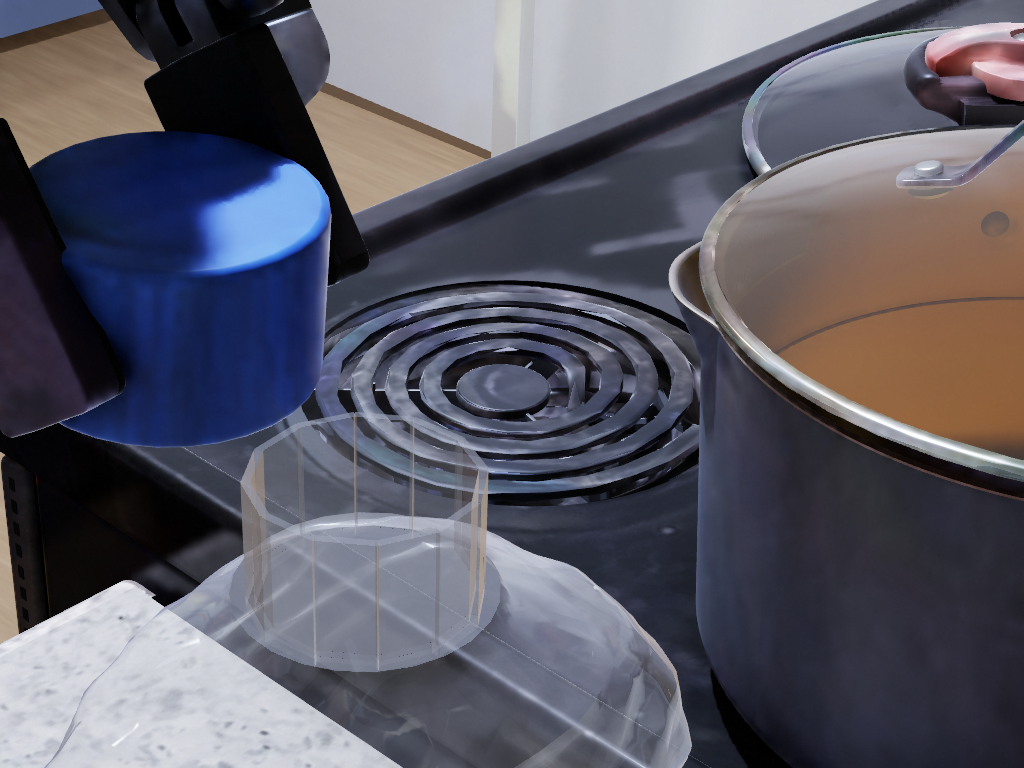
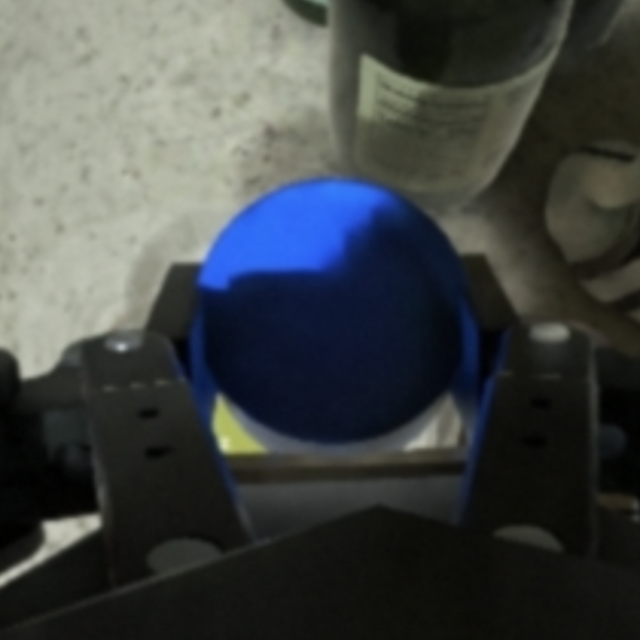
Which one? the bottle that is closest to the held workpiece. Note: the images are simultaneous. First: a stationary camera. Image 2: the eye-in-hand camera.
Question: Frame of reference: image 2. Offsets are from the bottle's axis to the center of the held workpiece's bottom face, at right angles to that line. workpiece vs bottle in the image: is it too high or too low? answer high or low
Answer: low

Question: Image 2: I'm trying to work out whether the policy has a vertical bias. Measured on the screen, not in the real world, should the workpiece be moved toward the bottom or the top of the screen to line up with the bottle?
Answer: Top

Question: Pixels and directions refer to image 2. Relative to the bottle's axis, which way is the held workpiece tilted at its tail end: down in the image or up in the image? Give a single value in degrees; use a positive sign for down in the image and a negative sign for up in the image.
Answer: -4

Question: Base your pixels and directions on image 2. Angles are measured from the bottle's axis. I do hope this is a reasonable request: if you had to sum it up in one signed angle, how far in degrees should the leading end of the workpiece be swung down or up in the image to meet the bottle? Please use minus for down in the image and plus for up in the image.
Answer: +4°
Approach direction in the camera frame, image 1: [-0.03, 0.86, 0.50]
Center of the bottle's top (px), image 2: (213, 296)
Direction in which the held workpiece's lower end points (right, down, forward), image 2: [-0.04, 0.36, 0.93]
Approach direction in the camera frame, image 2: [-0.06, 0.30, 0.95]
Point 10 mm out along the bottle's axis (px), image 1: (365, 417)
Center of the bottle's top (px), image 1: (365, 475)
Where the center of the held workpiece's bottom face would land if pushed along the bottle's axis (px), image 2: (332, 372)
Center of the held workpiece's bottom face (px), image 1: (169, 366)
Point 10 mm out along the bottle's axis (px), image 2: (208, 283)
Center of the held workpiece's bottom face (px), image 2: (334, 350)
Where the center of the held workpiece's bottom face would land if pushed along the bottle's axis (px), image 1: (177, 500)

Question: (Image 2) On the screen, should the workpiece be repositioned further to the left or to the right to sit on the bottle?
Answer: It should be repositioned further to the left.

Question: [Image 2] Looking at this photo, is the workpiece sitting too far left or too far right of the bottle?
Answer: It's sitting too far right.
